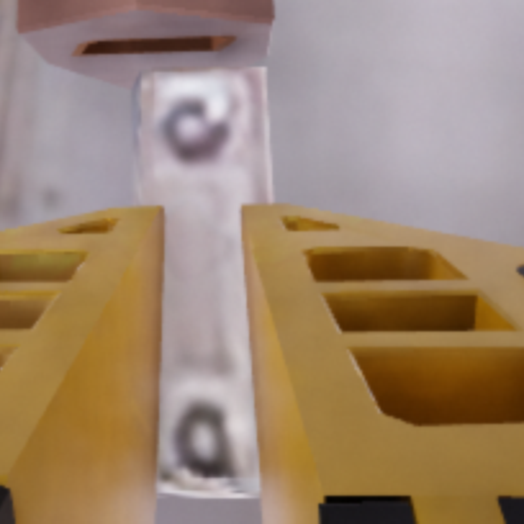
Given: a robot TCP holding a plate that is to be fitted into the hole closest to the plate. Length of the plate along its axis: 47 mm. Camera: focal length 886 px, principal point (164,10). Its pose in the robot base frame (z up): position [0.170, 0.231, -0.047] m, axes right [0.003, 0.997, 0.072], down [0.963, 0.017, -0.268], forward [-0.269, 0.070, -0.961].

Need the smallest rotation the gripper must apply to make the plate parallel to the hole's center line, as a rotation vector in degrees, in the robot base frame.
[0, 6, 1]
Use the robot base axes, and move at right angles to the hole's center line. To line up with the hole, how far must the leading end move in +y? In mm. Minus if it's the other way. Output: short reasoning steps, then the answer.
Move right ≈ -5.6 mm, along [-0.02, 1.00, 0.09]
Move away from the camera ≈ -0.3 mm, along [0.00, 0.09, -1.00]
y: -5.6 × 1.0 + -0.3 × 0.09 = -5.6 mm
=> -5.6
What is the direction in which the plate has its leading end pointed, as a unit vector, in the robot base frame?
[-1.00, -0.01, -0.10]
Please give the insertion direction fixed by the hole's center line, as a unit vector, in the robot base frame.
[-1.00, -0.02, 0.00]
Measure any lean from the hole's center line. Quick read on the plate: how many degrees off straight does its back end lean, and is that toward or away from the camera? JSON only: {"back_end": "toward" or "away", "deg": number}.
{"back_end": "toward", "deg": 6}
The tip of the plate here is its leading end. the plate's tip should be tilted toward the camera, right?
yes
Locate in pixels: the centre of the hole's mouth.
(151,45)
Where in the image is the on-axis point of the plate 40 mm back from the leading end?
(208,429)
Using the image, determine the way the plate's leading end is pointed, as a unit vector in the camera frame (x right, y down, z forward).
[-0.02, -0.93, 0.36]
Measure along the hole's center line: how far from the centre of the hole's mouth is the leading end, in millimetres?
3.1 mm
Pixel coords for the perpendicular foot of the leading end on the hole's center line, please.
(151,70)
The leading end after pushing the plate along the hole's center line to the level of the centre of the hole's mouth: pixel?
(196,45)
